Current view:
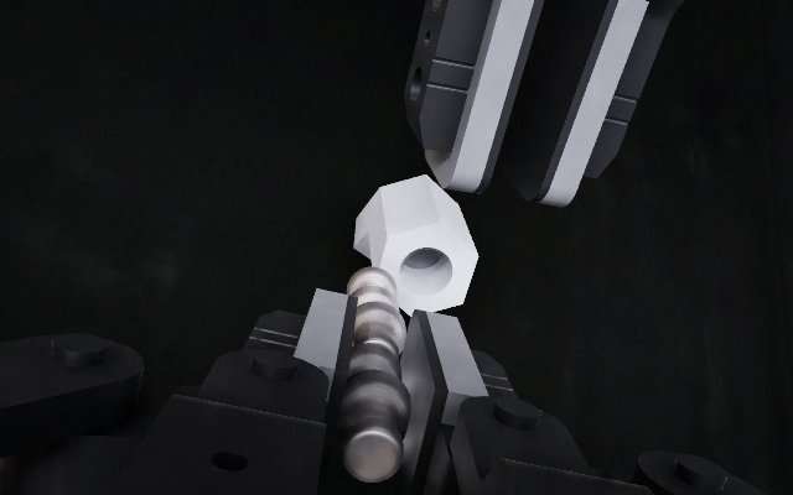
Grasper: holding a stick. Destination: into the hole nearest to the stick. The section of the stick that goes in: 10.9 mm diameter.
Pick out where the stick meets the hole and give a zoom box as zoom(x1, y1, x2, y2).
zoom(240, 220, 470, 450)
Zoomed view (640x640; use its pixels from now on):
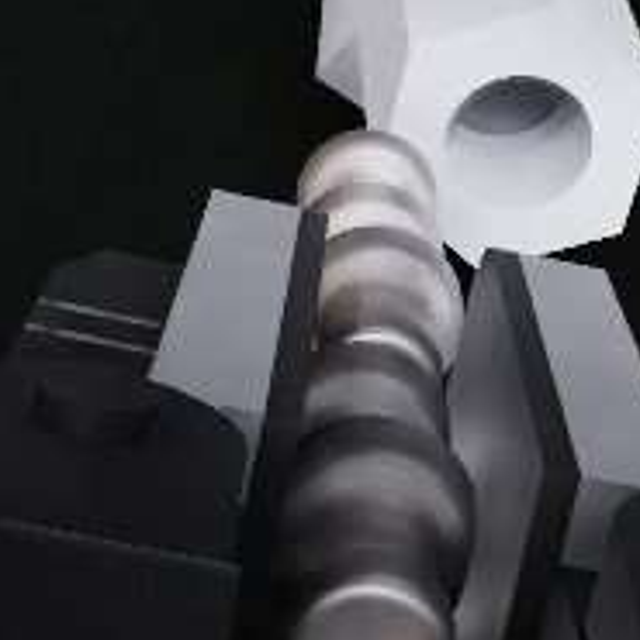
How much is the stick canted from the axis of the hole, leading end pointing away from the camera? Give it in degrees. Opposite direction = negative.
+12
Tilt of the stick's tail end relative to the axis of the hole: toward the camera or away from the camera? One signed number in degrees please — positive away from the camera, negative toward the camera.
-12
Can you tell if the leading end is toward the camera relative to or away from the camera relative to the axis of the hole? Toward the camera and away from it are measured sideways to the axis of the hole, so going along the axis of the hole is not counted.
away
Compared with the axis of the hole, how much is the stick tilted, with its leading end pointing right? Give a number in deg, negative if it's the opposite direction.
0
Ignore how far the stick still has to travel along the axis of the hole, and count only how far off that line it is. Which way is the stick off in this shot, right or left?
It's off to the left.
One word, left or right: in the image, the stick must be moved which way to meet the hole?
right
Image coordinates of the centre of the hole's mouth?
(518, 143)
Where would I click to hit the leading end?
(367, 195)
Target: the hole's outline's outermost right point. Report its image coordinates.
(592, 131)
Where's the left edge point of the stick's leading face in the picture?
(298, 206)
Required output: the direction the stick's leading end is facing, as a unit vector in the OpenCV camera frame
[-0.03, -0.20, 0.98]
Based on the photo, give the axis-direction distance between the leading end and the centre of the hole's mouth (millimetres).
3
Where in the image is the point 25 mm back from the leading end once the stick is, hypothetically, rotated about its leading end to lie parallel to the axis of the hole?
(381, 361)
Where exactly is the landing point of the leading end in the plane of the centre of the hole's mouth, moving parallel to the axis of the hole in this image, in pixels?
(366, 179)
